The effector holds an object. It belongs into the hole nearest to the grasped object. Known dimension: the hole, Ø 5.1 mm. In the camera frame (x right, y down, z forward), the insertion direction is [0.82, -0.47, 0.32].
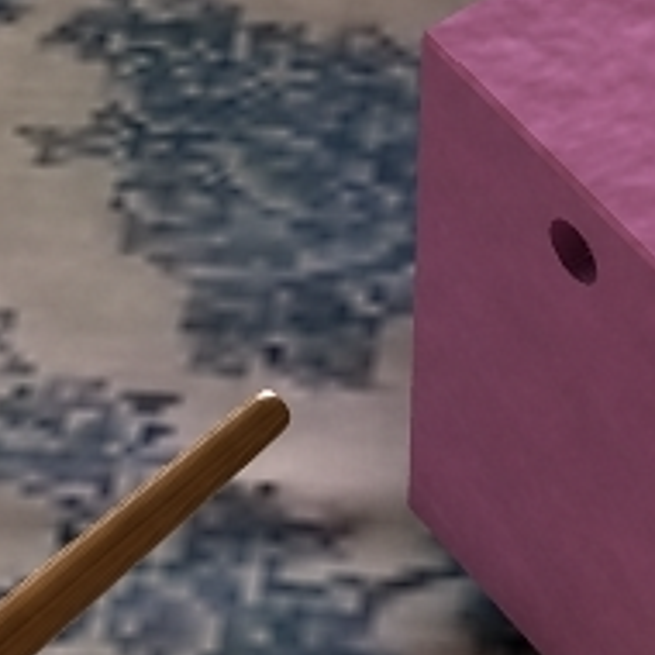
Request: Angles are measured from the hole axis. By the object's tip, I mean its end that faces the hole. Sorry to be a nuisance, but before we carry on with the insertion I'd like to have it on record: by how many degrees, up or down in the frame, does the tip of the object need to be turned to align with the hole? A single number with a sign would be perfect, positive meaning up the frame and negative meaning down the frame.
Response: -9°

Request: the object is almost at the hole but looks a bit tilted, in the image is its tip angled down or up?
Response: its tip is angled up.

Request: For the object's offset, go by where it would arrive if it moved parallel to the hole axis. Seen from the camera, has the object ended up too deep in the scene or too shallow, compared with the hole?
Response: Too shallow

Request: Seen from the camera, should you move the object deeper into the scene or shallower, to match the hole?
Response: Deeper

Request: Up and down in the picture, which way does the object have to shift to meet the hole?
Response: Down

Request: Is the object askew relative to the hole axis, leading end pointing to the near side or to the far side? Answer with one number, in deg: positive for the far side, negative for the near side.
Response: -3
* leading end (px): [279, 404]
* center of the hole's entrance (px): [573, 251]
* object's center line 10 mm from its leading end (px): [166, 501]
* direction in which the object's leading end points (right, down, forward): [0.74, -0.61, 0.28]
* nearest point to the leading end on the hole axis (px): [278, 428]
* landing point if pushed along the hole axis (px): [577, 226]
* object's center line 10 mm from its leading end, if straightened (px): [153, 479]
